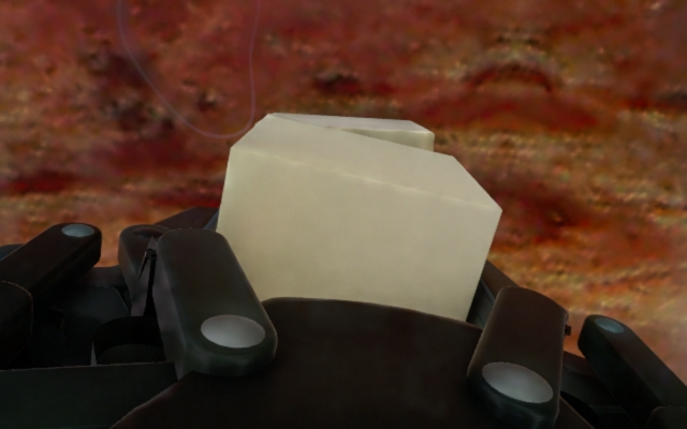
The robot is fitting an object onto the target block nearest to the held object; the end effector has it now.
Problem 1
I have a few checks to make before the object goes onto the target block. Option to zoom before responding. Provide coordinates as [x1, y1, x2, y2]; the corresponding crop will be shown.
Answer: [210, 10, 550, 350]
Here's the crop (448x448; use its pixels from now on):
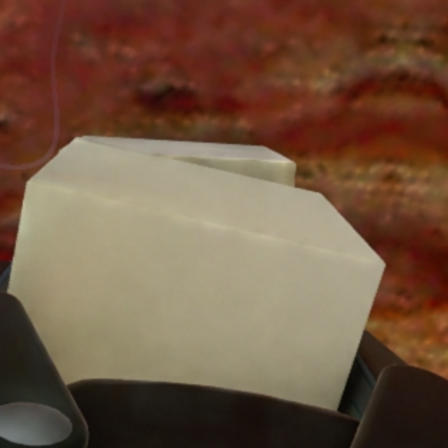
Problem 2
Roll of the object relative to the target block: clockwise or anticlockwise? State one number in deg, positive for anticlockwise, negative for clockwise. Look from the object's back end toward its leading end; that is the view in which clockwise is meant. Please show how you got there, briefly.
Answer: Across its leading end, its midline runs from (52, 254) to (288, 307)
Matched to the target block, that would run from (50, 273) to (292, 288)
So it's rolled about 10° clockwise
Answer: -10
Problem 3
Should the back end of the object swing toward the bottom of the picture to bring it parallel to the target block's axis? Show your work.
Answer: Leading end at (171, 281)
50 mm back along its center line: (170, 364)
If it were straight, that would be at (174, 346)
The difference has a component of 18.1 px toward the bottom of the picture
At about 5.12 px/mm, that's 18.1 / 5.12 = 3.5 mm
Its back end leans asin(3.5 / 50) = 4° that way, so its leading end points toward the top of the picture
Answer: no
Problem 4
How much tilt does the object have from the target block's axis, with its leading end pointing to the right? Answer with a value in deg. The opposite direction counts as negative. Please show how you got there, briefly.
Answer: Leading end at (171, 281)
50 mm back along its center line: (170, 364)
If it were straight, that would be at (174, 346)
The difference has a component of 3.9 px to the left
At about 5.41 px/mm, that's 3.9 / 5.41 = 0.7 mm
Its back end leans asin(0.7 / 50) = 1° that way, so its leading end points to the right
Answer: 1
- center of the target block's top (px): (171, 272)
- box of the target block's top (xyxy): [51, 146, 298, 388]
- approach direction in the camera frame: [-0.01, -0.23, 0.97]
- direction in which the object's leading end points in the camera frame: [0.00, -0.30, 0.96]
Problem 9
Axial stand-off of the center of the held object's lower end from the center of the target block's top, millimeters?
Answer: Can't tell exactly from nearly end-on: probably 0 to 13 mm. A look from the side would help.
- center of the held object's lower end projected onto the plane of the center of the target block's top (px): (171, 273)
